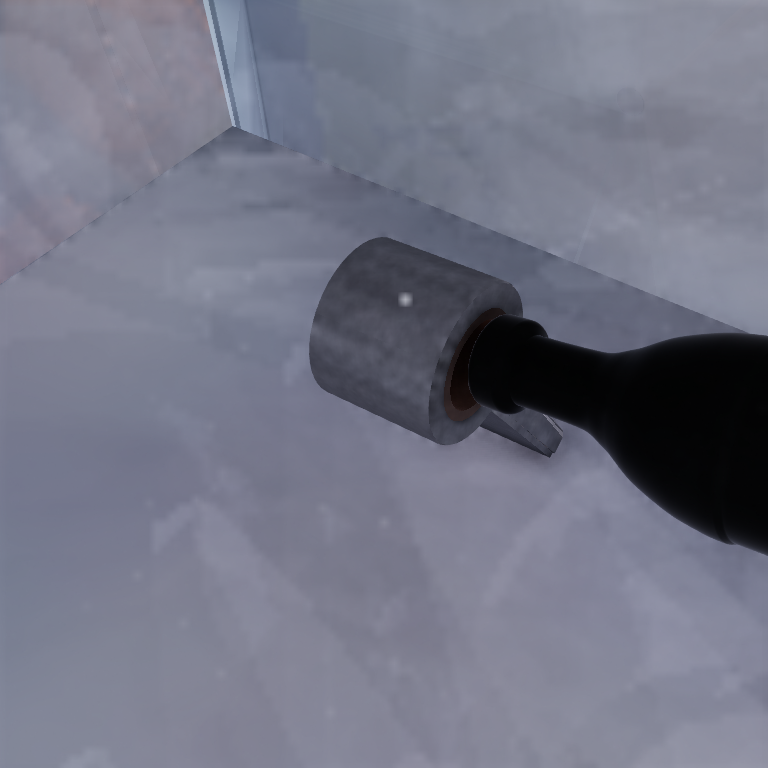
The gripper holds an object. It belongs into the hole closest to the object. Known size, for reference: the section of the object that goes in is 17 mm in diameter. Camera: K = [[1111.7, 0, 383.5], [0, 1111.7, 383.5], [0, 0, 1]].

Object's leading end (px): (493, 359)

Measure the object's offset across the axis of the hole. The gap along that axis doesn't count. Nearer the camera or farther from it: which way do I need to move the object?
Farther from it.

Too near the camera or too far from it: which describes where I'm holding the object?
Too near the camera.
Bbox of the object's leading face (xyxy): [464, 312, 521, 405]

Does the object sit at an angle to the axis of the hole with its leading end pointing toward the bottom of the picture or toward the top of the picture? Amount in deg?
4° down

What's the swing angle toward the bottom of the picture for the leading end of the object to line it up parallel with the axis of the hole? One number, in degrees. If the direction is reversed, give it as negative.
-4
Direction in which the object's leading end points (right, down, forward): [-0.75, -0.27, 0.61]
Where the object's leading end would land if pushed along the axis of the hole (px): (473, 351)
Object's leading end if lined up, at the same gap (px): (497, 373)
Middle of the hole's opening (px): (477, 365)
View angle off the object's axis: 57°
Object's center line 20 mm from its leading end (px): (590, 389)

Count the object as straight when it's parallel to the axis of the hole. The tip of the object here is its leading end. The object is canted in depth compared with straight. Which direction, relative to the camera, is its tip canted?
Away from the camera
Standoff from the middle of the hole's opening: 0.004 m
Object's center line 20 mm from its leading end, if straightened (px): (594, 400)
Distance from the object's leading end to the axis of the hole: 0.005 m
